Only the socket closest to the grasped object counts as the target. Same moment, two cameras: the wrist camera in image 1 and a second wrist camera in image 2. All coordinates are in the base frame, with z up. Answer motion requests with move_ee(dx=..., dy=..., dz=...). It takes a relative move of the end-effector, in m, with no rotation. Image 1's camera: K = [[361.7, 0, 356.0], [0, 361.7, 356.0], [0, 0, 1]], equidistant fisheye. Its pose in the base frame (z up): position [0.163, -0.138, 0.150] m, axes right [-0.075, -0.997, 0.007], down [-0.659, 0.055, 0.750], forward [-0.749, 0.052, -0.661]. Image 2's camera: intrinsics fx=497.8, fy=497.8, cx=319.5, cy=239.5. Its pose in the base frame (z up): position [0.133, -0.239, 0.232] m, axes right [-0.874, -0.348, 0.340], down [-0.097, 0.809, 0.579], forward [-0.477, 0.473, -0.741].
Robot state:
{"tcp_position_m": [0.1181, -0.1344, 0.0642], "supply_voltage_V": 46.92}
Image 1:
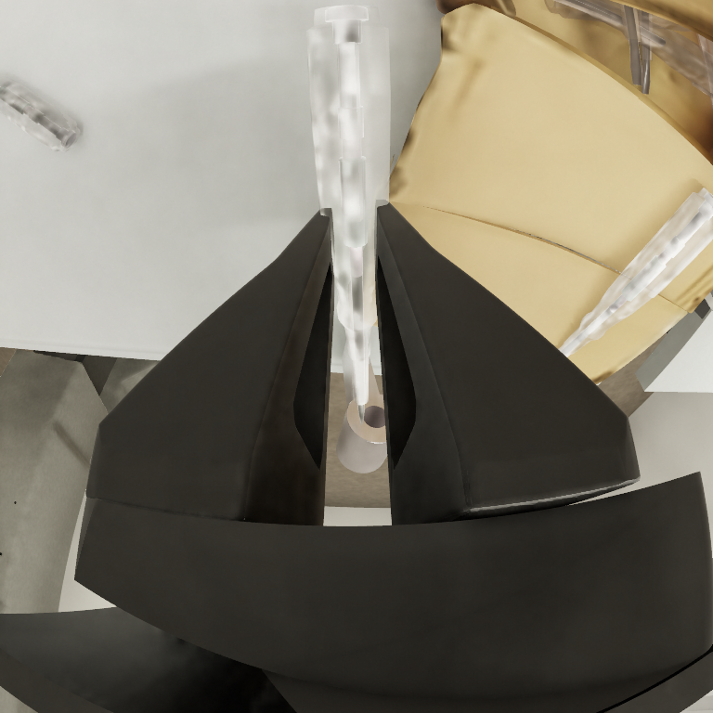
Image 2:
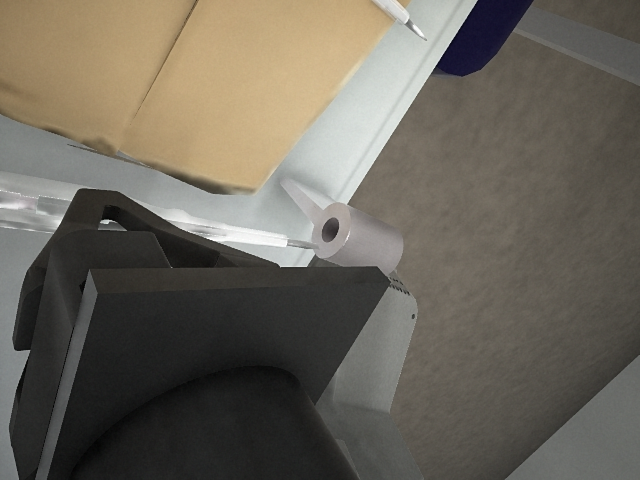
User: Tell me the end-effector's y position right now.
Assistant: -0.1344
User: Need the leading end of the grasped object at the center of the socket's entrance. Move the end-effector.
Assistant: move_ee(dx=-0.0062, dy=-0.0061, dz=-0.0057)
